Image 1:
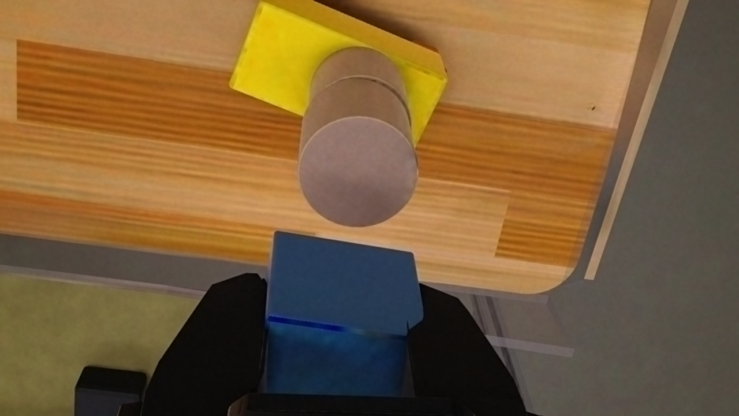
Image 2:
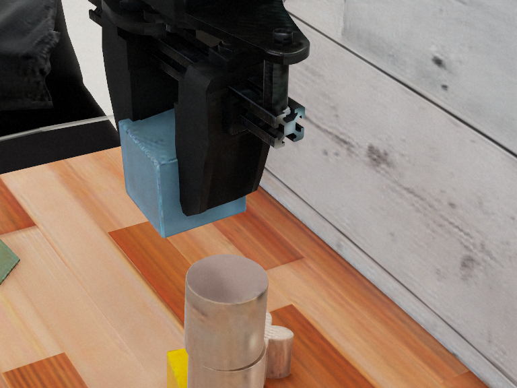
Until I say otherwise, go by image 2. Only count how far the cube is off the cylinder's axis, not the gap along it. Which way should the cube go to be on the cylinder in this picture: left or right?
right
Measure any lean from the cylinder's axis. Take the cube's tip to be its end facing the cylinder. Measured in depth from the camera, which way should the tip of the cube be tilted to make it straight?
Toward the camera
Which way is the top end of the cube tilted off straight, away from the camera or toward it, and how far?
Toward the camera, 3.4 degrees
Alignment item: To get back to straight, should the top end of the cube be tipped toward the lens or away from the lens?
The top end should be tipped 3.4° away from the lens.
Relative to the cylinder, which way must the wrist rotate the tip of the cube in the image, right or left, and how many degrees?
Left, 3.5 degrees
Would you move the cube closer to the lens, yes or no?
No
